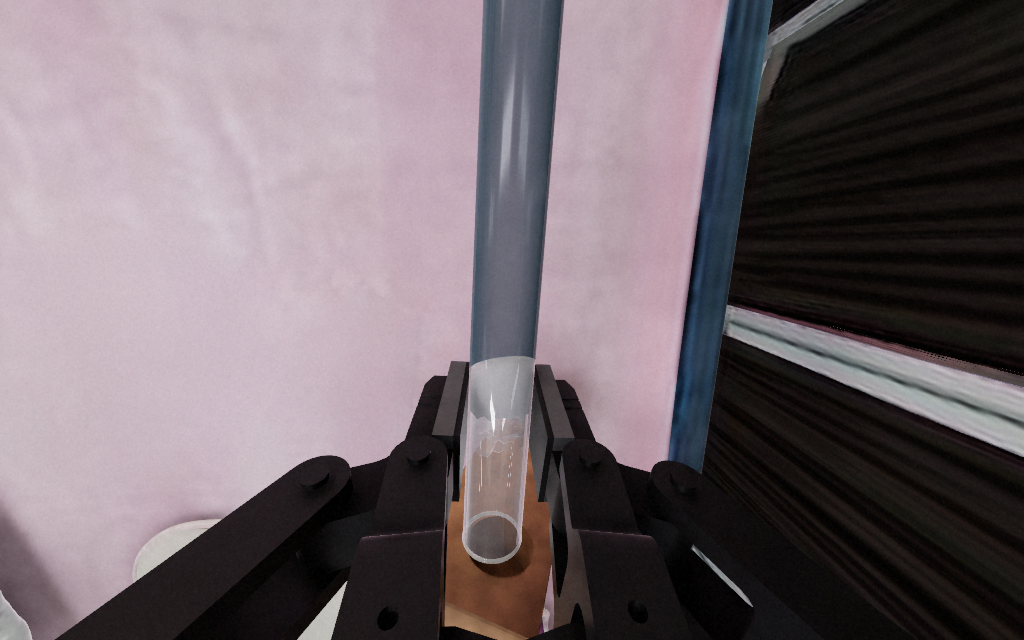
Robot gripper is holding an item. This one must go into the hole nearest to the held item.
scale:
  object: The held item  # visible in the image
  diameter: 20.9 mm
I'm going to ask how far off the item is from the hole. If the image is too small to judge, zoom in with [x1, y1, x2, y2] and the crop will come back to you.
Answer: [340, 330, 650, 640]
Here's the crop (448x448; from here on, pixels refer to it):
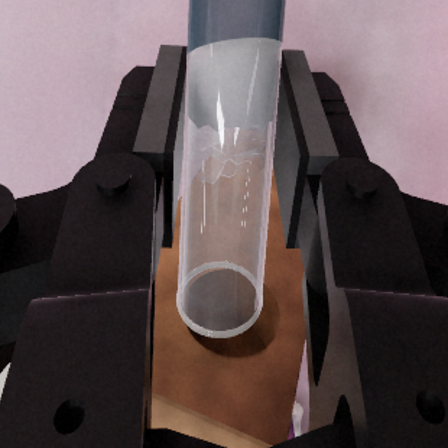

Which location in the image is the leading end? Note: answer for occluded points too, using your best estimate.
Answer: [219, 299]

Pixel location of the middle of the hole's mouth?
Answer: [231, 309]

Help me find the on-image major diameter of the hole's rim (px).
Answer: 100

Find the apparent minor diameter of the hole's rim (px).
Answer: 86

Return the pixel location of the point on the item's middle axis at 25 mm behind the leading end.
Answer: [225, 208]

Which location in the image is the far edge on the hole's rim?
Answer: [238, 270]

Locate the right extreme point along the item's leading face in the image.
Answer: [262, 305]

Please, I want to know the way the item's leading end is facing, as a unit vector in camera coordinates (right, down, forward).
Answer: [-0.06, 0.98, 0.20]

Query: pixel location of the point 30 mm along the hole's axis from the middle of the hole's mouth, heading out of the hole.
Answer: [250, 202]

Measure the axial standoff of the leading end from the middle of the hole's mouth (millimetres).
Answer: 2.0

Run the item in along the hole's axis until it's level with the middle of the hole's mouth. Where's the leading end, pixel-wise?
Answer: [218, 306]
